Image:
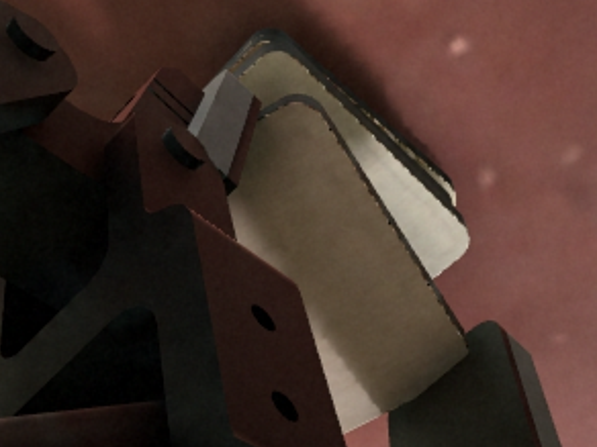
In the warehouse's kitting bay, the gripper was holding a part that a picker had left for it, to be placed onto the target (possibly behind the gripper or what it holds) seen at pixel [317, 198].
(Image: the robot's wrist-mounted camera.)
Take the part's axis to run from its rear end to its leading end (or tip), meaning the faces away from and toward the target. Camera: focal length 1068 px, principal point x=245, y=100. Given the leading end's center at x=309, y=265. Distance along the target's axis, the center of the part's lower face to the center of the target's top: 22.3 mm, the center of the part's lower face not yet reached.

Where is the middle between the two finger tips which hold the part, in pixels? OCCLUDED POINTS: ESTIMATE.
x=327, y=267
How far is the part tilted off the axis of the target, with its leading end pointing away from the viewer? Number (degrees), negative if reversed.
3
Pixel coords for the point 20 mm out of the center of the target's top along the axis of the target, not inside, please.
x=313, y=253
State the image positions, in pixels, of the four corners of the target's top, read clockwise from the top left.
x=153, y=155, x=277, y=39, x=482, y=241, x=353, y=344
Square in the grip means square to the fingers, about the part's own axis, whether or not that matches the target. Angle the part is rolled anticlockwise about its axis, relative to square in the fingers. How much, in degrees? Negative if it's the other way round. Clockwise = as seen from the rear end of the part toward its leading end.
-14
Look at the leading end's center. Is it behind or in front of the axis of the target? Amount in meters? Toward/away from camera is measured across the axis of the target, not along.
0.001 m behind
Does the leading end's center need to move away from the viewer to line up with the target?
no
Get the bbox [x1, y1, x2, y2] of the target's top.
[153, 39, 482, 344]
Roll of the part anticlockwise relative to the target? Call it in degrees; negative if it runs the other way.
-13
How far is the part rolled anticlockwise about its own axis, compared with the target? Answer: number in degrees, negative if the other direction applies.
-13
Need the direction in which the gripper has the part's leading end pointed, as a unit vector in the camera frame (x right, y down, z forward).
[0.09, -0.27, 0.96]
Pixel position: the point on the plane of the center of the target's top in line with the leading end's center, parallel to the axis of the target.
x=314, y=203
